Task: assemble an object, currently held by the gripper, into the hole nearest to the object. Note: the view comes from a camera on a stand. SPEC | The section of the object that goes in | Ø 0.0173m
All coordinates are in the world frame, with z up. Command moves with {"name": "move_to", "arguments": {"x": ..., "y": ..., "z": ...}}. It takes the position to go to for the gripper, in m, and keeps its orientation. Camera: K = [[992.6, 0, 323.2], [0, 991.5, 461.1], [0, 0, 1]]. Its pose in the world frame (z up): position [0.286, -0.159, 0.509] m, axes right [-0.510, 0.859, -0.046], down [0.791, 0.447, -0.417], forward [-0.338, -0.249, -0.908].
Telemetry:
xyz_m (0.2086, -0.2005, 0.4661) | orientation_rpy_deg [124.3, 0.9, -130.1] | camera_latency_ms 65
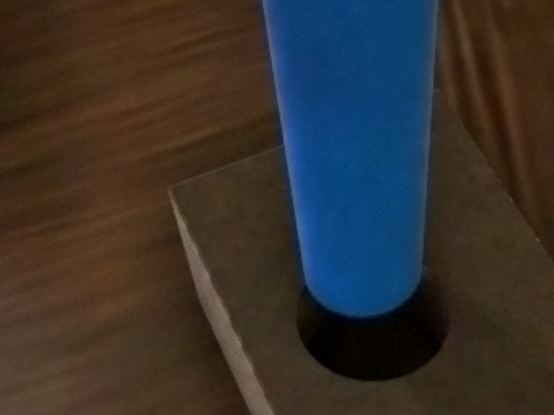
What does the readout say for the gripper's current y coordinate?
-0.2005 m
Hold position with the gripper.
{"name": "move_to", "arguments": {"x": 0.2086, "y": -0.2005, "z": 0.4661}}
